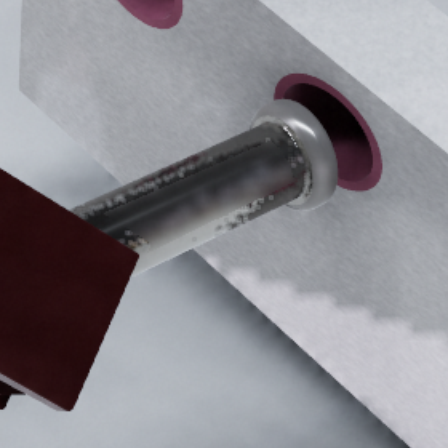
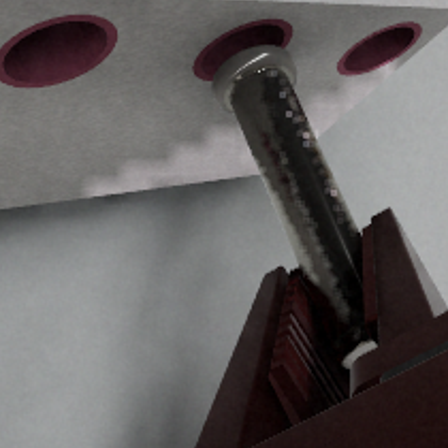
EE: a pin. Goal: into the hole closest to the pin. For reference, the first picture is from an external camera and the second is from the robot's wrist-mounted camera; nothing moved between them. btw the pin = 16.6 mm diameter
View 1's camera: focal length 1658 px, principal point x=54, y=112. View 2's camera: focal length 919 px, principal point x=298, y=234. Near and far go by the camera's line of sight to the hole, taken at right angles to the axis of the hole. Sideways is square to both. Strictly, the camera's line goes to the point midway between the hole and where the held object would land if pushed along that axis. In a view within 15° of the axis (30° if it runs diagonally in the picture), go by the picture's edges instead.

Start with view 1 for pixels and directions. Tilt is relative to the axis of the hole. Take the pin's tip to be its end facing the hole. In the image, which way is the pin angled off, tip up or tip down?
Tip down
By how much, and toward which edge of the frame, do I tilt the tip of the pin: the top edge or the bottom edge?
12° toward the top edge
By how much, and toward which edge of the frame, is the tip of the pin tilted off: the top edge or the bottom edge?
12° toward the bottom edge
